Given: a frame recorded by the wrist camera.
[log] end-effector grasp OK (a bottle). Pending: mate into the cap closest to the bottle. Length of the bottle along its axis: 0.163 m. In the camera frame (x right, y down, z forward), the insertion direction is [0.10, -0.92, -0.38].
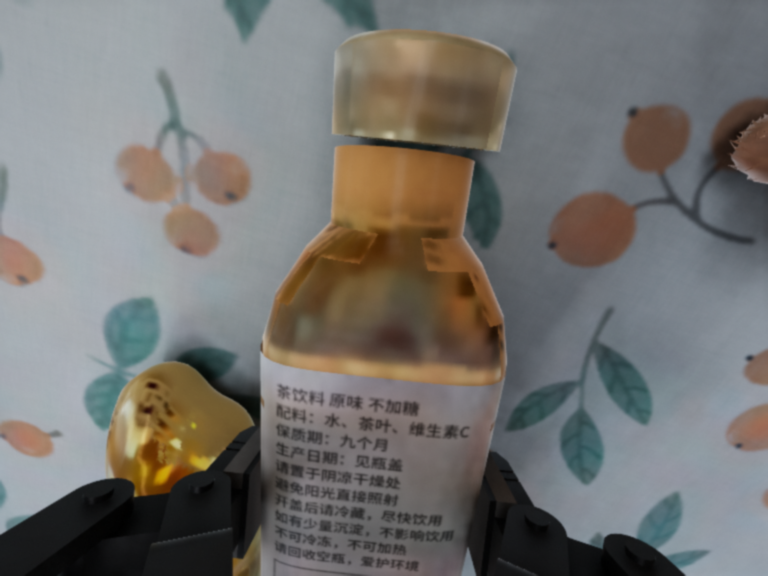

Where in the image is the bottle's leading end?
[404, 156]
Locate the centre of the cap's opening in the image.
[414, 142]
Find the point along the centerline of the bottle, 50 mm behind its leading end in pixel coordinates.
[384, 336]
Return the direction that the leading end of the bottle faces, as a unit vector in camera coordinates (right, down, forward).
[0.10, -0.96, -0.28]
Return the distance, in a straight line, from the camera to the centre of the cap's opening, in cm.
9.1 cm
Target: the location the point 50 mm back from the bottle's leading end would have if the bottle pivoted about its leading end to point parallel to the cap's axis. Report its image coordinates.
[385, 328]
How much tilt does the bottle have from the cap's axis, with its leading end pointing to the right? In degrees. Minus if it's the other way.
-0.3
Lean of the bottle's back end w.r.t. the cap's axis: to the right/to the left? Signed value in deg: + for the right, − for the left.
0.3
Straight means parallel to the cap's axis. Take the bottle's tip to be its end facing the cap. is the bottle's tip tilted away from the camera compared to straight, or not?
yes
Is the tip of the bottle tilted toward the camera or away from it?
away
